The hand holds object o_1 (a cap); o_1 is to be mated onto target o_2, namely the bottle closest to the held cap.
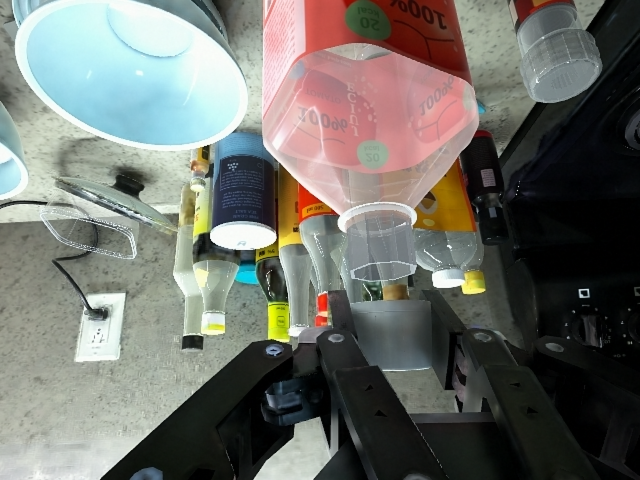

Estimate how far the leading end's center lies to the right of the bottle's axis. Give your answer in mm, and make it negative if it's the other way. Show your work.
Leading end at x=386, y=304, bottle at x=382, y=272
Gap along the axis ≈ 12.8 mm
Pushed straight on, it lands at x=383, y=272
Its miss has a component of 0.6 px to the right
Scale that way ≈ 2.58 px/mm
Offset = 0.6 / 2.58 = 0.2 mm
So: 0.2
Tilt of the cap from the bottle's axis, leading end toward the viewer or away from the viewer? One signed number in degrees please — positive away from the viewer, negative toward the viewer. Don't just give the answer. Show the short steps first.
If it were straight, the cap would be seen about 78° from end-on
It's seen about 85° from end-on
Its tail end leans 85 - 78 = 7° away from the viewer, so its leading end points toward the viewer
So: -7
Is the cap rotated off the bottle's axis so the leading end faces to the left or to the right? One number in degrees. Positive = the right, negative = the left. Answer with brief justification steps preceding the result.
Leading end at x=386, y=304
20 mm back along its center line: x=390, y=358
If it were straight, that would be at x=392, y=358
The difference has a component of 2.1 px to the left
At about 2.76 px/mm, that's 2.1 / 2.76 = 0.8 mm
Its tail end leans asin(0.8 / 20) = 2° that way, so its leading end points to the right
So: 2
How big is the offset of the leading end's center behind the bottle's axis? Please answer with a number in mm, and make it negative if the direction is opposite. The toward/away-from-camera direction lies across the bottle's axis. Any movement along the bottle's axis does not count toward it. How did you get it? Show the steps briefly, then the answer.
Leading end at x=386, y=304, bottle at x=382, y=272
Gap along the axis ≈ 12.8 mm
Pushed straight on, it lands at x=383, y=272
Its miss has a component of 0.2 px toward the viewer
Scale that way ≈ 0.74 px/mm
Offset = 0.2 / 0.74 = 0.3 mm
So: -0.3
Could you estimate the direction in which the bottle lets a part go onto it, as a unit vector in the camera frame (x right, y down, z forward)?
[-0.05, -0.93, 0.37]
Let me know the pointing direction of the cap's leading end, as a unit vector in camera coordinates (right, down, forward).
[-0.03, -0.97, 0.25]
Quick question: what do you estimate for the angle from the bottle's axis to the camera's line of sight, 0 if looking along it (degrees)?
73°
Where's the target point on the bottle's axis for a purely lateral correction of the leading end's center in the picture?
x=386, y=304
